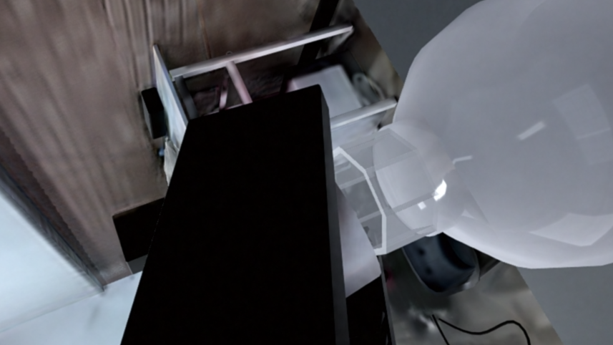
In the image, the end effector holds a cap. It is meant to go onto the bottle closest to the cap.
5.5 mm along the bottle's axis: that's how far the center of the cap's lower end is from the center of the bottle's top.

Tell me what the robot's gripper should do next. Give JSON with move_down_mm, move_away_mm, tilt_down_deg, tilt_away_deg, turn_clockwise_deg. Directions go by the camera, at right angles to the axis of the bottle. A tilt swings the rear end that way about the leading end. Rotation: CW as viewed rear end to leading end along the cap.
{"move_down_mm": 0.0, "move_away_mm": 4.2, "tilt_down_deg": -8, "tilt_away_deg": -13, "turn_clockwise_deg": 0}
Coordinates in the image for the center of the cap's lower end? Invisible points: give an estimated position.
[338, 208]
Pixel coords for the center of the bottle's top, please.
[353, 202]
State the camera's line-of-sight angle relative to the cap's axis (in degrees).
82
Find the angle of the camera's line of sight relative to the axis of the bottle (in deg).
67
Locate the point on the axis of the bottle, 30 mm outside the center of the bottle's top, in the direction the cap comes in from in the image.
[228, 253]
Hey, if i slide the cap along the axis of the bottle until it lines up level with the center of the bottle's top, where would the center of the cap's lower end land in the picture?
[360, 199]
